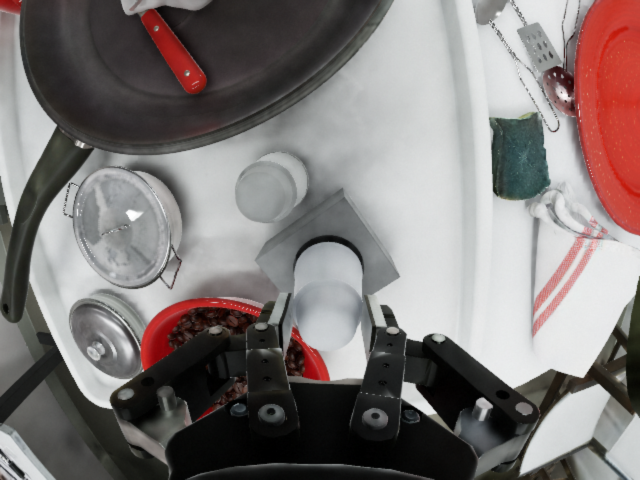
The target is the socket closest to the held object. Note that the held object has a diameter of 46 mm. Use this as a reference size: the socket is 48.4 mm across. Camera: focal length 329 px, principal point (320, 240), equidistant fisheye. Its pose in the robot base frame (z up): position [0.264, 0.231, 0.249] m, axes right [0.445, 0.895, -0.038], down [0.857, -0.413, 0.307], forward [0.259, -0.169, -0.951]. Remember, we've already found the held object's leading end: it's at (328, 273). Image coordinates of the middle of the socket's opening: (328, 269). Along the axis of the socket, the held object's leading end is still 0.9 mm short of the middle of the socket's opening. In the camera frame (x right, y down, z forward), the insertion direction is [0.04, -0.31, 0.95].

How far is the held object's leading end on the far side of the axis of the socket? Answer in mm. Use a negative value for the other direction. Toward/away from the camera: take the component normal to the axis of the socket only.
2.9
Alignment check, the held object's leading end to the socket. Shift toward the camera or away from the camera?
Toward
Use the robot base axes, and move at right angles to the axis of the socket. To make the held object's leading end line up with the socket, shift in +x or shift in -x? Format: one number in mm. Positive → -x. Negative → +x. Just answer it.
2.5
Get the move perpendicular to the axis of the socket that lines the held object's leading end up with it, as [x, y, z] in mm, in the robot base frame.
[-2.5, 1.4, 0.0]
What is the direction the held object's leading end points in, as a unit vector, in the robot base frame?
[-0.01, -0.01, -1.00]
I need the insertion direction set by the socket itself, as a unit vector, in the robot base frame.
[0.00, 0.00, -1.00]
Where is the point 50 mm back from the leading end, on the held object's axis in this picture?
(327, 310)
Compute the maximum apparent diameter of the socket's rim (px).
71 px
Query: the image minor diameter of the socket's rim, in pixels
65 px
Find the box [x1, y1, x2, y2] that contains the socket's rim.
[293, 235, 364, 300]
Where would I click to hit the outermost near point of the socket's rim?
(329, 235)
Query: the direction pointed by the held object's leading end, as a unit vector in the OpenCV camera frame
[0.03, -0.31, 0.95]
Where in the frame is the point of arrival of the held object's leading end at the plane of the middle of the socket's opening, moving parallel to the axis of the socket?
(328, 273)
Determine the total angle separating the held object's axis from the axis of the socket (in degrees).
0 deg
